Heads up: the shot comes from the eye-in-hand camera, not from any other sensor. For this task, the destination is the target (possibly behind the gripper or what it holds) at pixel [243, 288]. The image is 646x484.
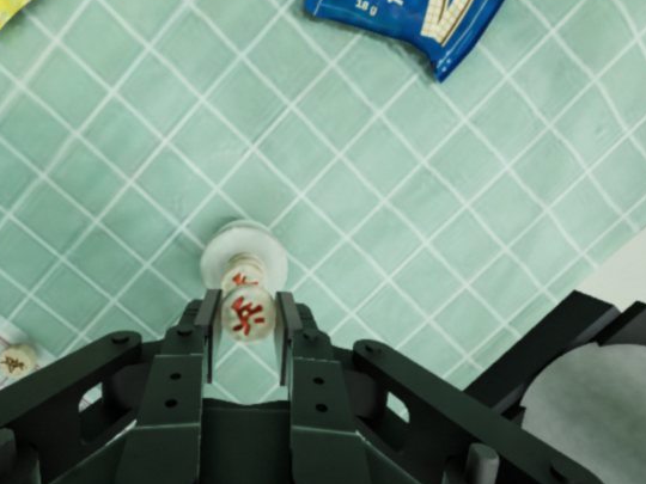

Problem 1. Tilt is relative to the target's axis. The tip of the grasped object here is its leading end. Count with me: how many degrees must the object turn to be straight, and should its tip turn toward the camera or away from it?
8 degrees, toward the camera.

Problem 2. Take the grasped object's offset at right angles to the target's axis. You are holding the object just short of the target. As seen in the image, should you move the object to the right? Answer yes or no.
No

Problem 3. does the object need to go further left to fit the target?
yes
